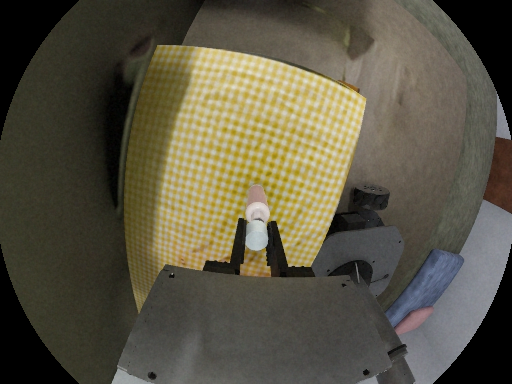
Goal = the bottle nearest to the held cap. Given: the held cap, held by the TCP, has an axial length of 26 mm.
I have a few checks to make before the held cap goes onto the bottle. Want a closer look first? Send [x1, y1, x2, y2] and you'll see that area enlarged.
[200, 170, 300, 270]
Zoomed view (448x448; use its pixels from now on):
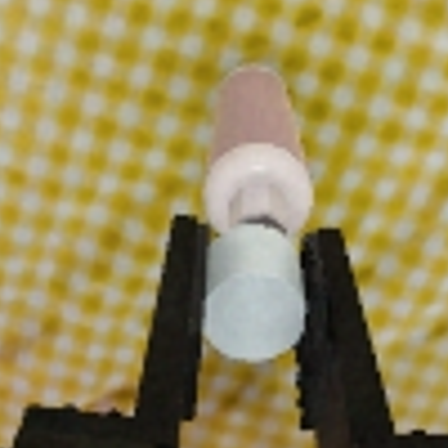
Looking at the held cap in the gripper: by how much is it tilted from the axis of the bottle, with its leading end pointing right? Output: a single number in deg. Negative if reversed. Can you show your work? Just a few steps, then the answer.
Leading end at [251, 266]
20 mm back along its center line: [253, 306]
If it were straight, that would be at [252, 306]
The difference has a component of 1.2 px right
At about 4.09 px/mm, that's 1.2 / 4.09 = 0.3 mm
Its tail end leans asin(0.3 / 20) = 1° that way, so its leading end points left
Answer: -1
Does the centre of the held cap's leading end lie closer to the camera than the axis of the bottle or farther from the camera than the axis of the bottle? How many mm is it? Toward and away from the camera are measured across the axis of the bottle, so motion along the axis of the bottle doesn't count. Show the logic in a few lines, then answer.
Leading end at [251, 266], bottle at [260, 241]
Gap along the axis ≈ 28.2 mm
Pushed straight on, it lands at [250, 220]
Its miss has a component of 20.9 px closer to the camera
Scale that way ≈ 2.96 px/mm
Offset = 20.9 / 2.96 = 7.1 mm
Answer: Closer, 7.1 mm
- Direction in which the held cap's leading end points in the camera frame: [-0.02, -0.30, 0.95]
